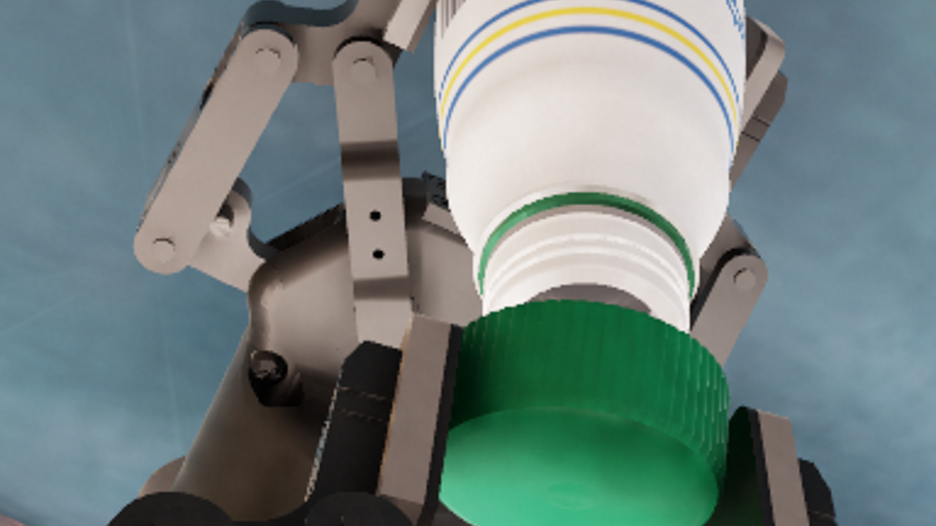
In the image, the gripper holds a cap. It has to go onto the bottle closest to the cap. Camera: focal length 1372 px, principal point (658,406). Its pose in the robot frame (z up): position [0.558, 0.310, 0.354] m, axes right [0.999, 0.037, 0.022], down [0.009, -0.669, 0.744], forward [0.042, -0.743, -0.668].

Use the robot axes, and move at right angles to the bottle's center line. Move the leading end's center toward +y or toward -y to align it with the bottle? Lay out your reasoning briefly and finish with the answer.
Move to the right ≈ 0.0 mm, along [1.00, -0.02, 0.00]
Move further from the camera ≈ 19.8 mm, along [-0.02, -1.00, 0.00]
y: 0.0 × -0.02 + 19.8 × -1.0 = -19.8 mm
=> -y
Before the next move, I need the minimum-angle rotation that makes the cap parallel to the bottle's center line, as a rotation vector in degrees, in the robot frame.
[-9, 5, 0]
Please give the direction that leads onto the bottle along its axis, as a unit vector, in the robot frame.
[0.00, 0.00, -1.00]
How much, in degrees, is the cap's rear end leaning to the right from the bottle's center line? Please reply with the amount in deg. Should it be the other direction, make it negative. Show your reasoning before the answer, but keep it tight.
Leading end at (584,388)
10 mm back along its center line: (577,447)
If it were straight, that would be at (583,441)
The difference has a component of 6.2 px to the left
At about 7.19 px/mm, that's 6.2 / 7.19 = 0.9 mm
Its rear end leans asin(0.9 / 10) = 5° that way, so its leading end points to the right
=> -5
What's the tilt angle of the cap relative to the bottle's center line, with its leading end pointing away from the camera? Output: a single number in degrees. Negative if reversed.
-9
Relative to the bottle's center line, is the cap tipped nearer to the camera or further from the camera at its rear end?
further
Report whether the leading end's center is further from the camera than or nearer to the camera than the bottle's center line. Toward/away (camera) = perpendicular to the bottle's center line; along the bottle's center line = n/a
nearer
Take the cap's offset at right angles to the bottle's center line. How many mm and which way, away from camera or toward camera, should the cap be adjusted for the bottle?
19.8 mm away from the camera.
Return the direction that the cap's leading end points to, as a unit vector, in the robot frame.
[0.09, 0.15, -0.98]
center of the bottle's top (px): (585,340)
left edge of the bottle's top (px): (482,337)
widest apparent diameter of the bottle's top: 202 px
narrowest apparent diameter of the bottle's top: 142 px
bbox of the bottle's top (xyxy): [484, 265, 685, 407]
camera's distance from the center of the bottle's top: 23.2 cm
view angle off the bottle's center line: 45°
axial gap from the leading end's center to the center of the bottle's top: 29.4 mm
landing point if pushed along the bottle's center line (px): (587,252)
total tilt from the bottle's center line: 10°
